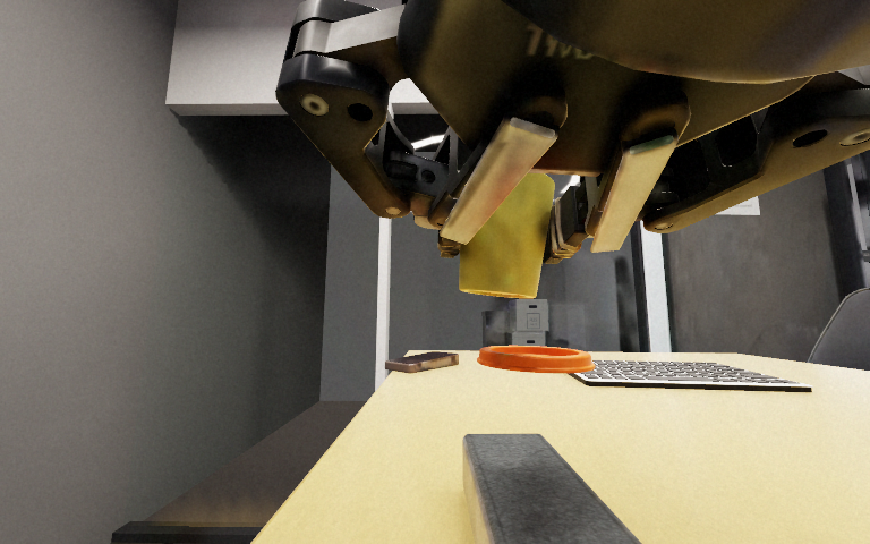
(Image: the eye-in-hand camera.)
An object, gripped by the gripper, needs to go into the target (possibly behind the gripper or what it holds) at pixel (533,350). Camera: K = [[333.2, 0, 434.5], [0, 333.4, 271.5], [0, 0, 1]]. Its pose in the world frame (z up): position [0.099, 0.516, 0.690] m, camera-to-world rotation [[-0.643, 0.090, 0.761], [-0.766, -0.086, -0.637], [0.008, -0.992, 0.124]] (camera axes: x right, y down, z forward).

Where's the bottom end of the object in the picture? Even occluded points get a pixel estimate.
(496, 294)
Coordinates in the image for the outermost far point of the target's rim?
(531, 346)
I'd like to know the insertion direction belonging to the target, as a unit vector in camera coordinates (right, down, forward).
[-0.01, 0.99, -0.12]
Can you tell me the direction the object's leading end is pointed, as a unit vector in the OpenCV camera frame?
[-0.11, 0.99, -0.11]
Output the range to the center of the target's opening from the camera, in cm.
16.6 cm
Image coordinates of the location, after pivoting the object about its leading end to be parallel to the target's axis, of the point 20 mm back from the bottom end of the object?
(496, 253)
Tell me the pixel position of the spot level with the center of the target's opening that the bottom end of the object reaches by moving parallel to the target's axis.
(497, 350)
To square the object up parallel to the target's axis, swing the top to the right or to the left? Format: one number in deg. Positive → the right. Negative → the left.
-6
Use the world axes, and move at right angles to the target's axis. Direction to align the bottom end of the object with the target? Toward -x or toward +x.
-x
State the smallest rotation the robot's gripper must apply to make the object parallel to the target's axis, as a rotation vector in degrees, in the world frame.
[-4, 4, 0]
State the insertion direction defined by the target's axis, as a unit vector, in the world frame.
[0.00, 0.00, -1.00]
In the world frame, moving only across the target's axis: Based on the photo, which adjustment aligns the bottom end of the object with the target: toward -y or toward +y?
-y
